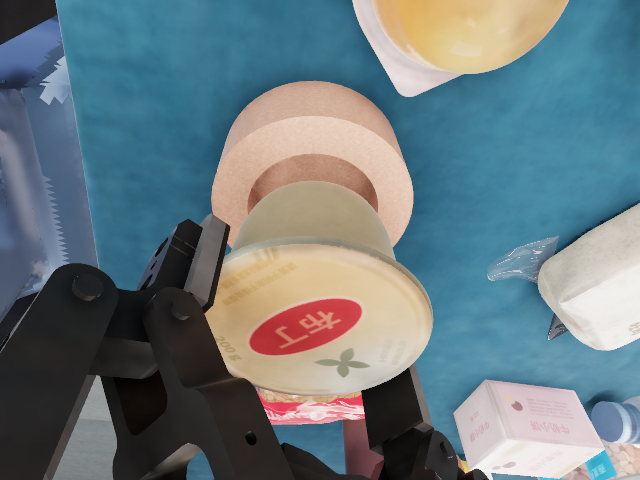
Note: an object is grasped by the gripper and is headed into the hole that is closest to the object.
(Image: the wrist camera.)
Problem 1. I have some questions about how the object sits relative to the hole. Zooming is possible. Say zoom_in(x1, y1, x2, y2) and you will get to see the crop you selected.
zoom_in(70, 50, 450, 430)
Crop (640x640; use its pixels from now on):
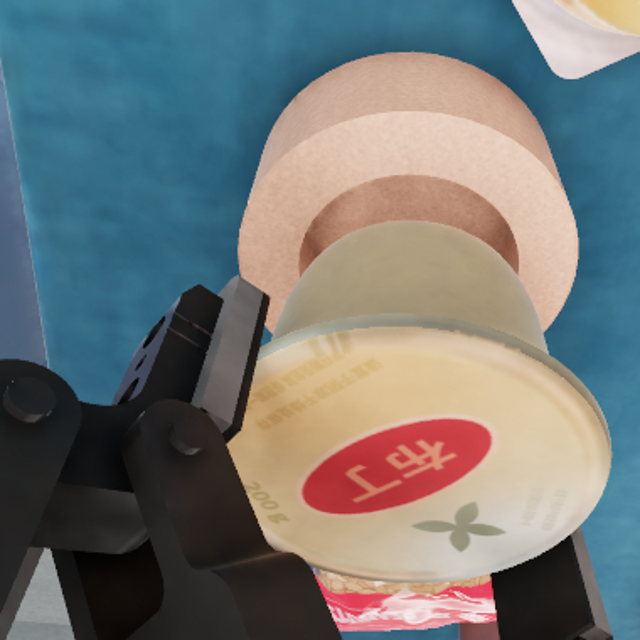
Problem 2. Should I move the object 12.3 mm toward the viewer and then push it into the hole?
No. That move goes the wrong way. Tilt the object's back end 3 degrees to the right, pivoting on its leading end. Shift the object 12.3 mm away from the viewer. Then guide it straight in.
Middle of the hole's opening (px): (409, 272)
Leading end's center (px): (411, 310)
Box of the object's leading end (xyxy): [301, 216, 521, 387]
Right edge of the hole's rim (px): (518, 269)
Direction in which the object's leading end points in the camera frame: [0.02, -0.65, 0.76]
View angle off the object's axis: 40 degrees
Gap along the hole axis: 32.1 mm
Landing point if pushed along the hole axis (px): (409, 236)
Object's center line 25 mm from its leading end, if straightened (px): (413, 384)
